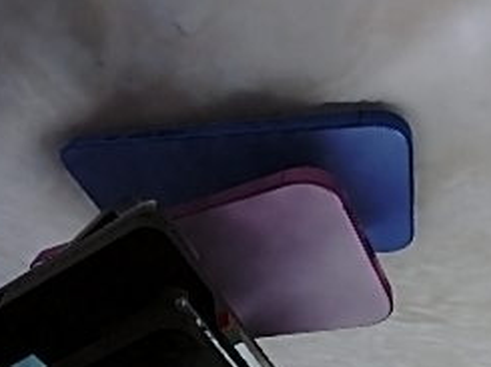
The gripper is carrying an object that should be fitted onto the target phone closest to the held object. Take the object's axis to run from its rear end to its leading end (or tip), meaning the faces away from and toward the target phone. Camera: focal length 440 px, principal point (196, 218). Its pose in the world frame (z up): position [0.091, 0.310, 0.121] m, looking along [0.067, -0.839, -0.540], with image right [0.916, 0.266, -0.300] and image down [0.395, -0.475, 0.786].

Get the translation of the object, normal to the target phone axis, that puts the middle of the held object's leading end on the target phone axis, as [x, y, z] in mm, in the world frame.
[-1.1, 16.7, 0.0]

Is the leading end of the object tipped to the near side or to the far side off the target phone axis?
Far side

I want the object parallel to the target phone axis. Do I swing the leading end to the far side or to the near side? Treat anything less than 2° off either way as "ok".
Near side

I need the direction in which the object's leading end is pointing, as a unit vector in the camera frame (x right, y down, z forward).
[0.27, -0.65, 0.71]

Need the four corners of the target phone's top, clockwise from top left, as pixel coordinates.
(46, 147), (412, 120), (413, 256), (122, 240)

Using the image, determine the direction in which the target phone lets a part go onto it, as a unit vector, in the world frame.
[0.00, 0.00, -1.00]

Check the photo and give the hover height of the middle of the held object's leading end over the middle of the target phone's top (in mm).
31 mm

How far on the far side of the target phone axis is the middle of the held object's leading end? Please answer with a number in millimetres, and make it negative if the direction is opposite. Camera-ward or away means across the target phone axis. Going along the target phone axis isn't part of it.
17

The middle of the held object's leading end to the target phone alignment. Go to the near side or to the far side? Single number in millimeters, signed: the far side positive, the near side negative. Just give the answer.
-17

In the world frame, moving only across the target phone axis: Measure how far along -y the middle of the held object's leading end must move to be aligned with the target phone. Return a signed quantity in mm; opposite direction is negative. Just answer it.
-17

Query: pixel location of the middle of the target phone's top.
(221, 199)

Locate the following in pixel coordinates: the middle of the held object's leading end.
(192, 276)

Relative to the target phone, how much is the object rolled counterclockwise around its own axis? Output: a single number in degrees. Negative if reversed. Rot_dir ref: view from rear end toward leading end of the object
14.7

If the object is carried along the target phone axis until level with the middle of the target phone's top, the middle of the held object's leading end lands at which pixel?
(212, 218)

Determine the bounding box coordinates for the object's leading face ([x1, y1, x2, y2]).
[27, 154, 401, 342]

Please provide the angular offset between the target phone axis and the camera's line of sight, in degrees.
53.8°
